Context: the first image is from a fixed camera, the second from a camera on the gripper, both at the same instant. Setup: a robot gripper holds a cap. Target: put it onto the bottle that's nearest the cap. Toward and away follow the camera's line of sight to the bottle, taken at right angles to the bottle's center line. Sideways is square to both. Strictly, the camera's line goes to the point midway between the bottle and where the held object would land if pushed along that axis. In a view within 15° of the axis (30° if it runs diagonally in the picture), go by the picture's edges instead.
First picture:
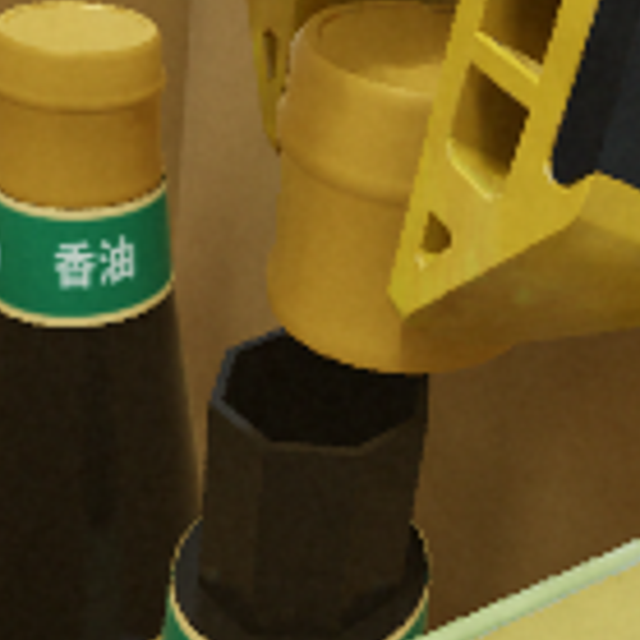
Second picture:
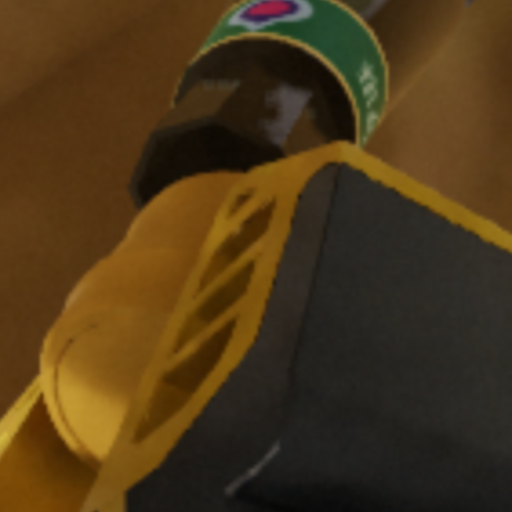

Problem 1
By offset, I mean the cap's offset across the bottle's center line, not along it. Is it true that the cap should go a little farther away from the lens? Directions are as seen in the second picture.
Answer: No
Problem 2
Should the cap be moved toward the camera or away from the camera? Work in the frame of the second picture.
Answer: toward the camera
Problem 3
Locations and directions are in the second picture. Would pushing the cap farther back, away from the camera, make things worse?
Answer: Yes
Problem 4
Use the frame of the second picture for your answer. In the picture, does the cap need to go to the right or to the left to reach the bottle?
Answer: It needs to go to the left.
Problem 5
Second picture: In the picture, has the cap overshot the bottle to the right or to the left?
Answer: It has overshot to the right.
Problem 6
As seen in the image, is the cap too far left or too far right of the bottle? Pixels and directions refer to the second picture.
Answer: Too far right
